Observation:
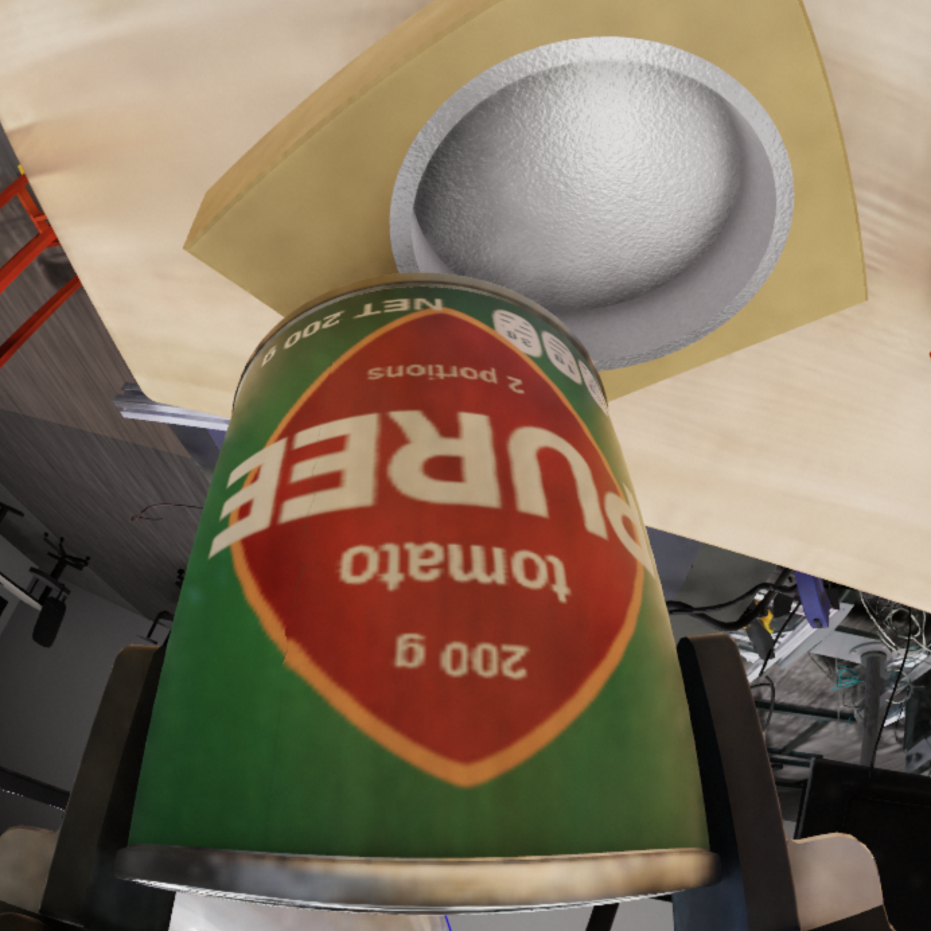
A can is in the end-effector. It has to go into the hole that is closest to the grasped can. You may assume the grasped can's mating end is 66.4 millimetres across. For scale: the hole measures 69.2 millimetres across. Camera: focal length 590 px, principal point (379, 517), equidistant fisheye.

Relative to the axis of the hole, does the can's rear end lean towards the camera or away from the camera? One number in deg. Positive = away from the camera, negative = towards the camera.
-12
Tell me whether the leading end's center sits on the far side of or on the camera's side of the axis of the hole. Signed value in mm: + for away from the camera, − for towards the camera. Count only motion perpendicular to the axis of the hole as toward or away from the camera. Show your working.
Leading end at (420, 439), hole at (603, 237)
Gap along the axis ≈ 27.9 mm
Pushed straight in, it lands at (417, 327)
Its miss has a component of 62.3 px away from the camera
Scale that way ≈ 3.88 px/mm
Offset = 62.3 / 3.88 = 16.1 mm
=> 16.1
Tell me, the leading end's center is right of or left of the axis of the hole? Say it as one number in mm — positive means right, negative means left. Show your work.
Leading end at (420, 439), hole at (603, 237)
Gap along the axis ≈ 27.9 mm
Pushed straight in, it lands at (417, 327)
Its miss has a component of 201.1 px left
Scale that way ≈ 5.2 px/mm
Offset = 201.1 / 5.2 = 38.7 mm
=> -38.7
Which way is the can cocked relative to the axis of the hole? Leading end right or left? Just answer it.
left
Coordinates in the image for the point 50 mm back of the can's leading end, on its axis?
(421, 713)
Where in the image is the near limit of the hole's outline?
(589, 60)
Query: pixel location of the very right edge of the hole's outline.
(774, 225)
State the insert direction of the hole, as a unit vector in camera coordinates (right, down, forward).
[0.02, -0.89, 0.45]
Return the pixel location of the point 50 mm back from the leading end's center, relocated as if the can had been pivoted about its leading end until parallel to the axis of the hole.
(423, 730)
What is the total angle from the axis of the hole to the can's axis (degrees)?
12 degrees
